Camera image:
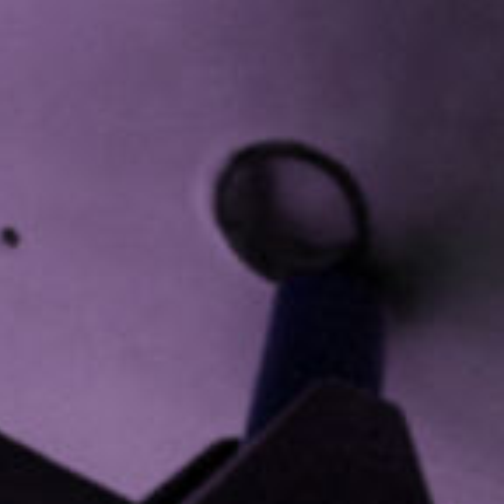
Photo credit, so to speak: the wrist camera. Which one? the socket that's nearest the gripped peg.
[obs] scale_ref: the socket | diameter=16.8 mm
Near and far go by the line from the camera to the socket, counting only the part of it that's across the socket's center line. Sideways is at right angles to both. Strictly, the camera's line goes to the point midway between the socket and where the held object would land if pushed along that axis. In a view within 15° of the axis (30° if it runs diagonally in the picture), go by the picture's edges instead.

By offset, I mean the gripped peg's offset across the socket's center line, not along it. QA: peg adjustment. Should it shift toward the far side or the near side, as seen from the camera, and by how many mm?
Near side, 6.7 mm

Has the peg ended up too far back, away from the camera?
Yes

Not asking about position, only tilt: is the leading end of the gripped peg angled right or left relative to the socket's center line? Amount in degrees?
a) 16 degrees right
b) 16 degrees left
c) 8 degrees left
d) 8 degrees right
b

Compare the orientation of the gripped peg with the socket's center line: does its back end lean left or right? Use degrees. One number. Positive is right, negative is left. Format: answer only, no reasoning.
16

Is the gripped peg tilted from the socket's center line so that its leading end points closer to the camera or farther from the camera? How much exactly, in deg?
4 degrees closer

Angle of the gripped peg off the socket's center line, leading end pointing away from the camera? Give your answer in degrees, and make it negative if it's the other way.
-4

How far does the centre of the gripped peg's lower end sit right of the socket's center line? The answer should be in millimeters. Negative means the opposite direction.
11.1
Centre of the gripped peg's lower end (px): (331, 308)
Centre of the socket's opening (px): (291, 217)
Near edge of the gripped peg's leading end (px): (360, 272)
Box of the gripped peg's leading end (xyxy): [272, 265, 390, 348]
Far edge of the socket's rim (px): (263, 260)
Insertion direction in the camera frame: [0.34, -0.30, 0.89]
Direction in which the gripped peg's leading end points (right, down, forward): [0.13, -0.50, 0.86]
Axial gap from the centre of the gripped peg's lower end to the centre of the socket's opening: 2.7 mm
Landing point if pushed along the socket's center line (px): (337, 298)
